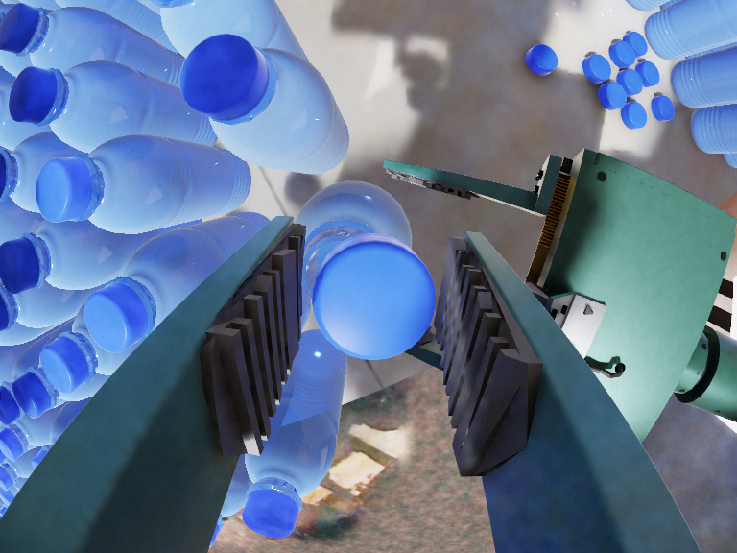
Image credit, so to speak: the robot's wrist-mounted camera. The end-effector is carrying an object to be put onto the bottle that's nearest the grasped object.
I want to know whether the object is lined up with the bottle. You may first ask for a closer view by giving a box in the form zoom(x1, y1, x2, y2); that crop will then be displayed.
zoom(190, 140, 460, 410)
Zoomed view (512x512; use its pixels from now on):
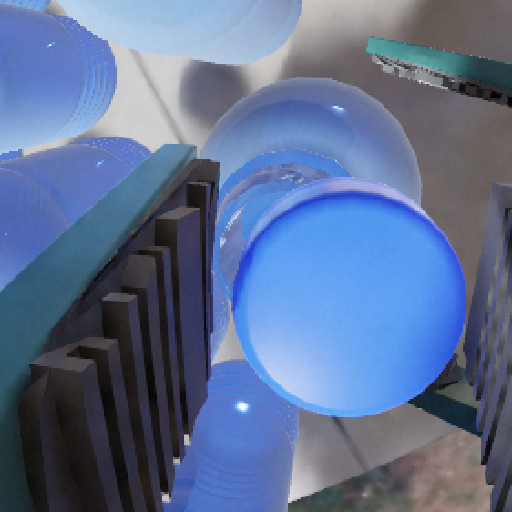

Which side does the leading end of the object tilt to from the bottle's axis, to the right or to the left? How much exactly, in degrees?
4° left

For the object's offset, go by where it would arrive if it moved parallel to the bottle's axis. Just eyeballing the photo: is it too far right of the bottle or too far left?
It's too far right.

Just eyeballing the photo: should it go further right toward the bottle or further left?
It should go further left.

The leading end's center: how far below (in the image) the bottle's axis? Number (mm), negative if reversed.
-0.4

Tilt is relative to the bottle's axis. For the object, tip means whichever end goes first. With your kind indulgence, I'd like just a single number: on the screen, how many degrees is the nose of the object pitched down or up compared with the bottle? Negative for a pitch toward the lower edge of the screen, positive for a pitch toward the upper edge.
-3°

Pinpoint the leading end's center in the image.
(344, 283)

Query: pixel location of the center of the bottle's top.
(284, 255)

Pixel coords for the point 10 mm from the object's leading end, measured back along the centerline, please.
(349, 304)

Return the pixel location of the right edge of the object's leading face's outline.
(450, 282)

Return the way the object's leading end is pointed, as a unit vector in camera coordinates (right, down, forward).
[-0.05, -0.21, 0.98]

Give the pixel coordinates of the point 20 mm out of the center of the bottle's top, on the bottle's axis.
(269, 292)

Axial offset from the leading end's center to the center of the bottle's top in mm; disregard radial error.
17.0 mm

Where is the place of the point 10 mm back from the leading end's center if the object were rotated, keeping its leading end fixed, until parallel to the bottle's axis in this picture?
(344, 308)

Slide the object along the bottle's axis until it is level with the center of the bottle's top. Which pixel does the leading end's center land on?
(345, 253)
